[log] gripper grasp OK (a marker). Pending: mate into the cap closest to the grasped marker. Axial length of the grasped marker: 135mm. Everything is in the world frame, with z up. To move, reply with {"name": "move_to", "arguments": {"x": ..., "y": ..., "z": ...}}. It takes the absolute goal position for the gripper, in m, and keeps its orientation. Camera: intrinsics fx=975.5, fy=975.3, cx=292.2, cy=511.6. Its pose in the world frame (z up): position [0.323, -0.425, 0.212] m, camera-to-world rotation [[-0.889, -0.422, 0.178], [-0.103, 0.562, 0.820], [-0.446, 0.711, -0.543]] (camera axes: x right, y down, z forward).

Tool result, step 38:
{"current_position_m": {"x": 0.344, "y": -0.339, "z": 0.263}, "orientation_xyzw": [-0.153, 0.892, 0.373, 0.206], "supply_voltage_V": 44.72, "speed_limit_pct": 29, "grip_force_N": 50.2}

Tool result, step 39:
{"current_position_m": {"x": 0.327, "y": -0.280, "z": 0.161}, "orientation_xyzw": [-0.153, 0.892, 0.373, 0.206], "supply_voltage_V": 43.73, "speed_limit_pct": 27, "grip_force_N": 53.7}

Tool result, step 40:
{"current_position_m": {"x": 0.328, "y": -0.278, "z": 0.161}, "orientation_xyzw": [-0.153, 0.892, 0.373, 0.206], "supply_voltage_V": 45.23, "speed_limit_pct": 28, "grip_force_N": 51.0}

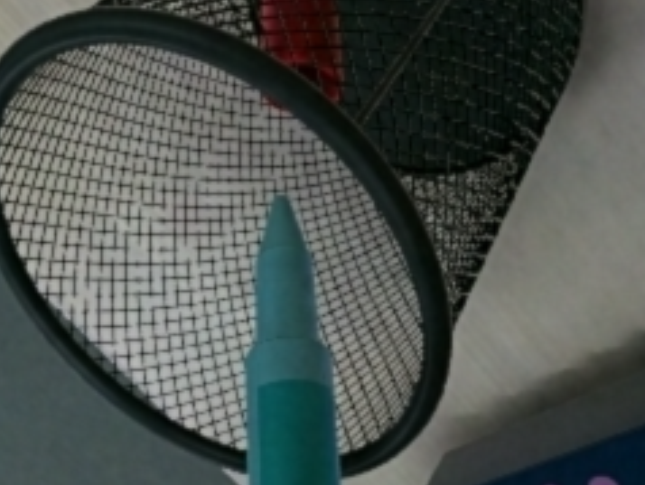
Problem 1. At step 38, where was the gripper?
{"x": 0.344, "y": -0.339, "z": 0.263}
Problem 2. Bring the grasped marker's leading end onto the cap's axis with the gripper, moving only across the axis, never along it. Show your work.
Now at {"x": 0.328, "y": -0.278, "z": 0.161}
Move by {"x": -0.004, "y": -0.001, "z": -0.002}
x: 0.328 - 0.004 = 0.324
y: -0.278 - 0.001 = -0.279
z: 0.161 - 0.002 = 0.159
=> {"name": "move_to", "arguments": {"x": 0.324, "y": -0.279, "z": 0.159}}
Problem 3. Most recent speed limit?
28%
